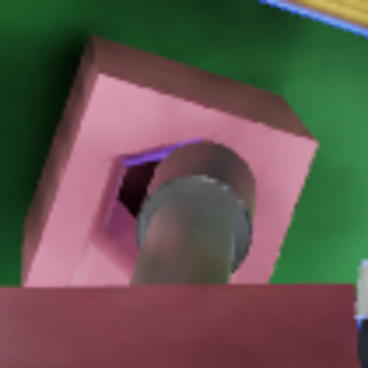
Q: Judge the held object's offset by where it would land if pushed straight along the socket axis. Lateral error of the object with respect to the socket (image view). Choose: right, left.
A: Right
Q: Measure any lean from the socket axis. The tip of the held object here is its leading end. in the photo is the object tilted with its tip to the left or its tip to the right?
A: right
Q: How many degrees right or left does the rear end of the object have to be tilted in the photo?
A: 10° right.
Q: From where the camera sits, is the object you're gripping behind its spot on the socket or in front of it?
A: In front
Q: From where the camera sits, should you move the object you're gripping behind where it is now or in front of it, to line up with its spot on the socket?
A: Behind
